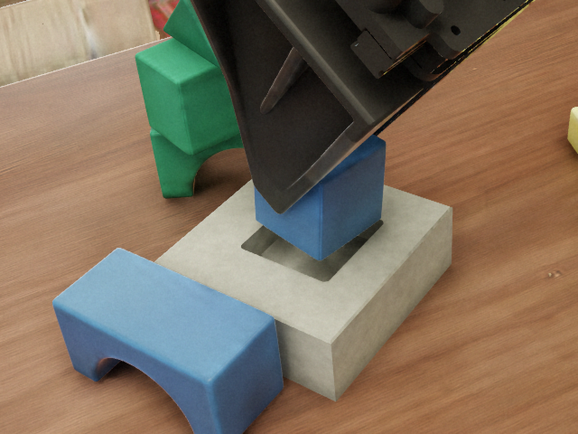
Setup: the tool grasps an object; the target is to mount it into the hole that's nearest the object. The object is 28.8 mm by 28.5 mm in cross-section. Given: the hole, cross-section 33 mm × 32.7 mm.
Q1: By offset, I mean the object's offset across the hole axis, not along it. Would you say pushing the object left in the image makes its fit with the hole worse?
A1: No
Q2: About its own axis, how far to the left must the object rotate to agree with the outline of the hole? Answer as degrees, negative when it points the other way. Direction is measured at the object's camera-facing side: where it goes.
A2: -9
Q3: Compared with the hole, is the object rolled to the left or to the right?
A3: left
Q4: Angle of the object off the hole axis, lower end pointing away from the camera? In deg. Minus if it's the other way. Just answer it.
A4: 2
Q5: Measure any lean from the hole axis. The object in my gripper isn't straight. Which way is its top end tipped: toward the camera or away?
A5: Toward the camera.
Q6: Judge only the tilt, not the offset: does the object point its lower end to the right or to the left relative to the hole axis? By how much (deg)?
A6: left, 5 deg
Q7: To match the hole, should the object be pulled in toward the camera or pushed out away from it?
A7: Pulled in
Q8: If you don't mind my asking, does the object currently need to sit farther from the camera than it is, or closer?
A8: closer
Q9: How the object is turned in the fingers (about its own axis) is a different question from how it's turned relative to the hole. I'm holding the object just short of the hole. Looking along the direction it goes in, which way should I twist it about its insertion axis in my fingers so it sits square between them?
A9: Counterclockwise
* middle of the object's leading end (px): (318, 219)
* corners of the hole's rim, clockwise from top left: (238, 247), (300, 191), (385, 221), (326, 283)
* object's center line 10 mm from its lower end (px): (318, 194)
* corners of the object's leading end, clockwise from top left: (253, 220), (316, 179), (383, 218), (319, 263)
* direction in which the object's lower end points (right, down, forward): [0.01, 0.77, 0.64]
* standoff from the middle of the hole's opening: 3.0 mm
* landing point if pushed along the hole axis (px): (318, 227)
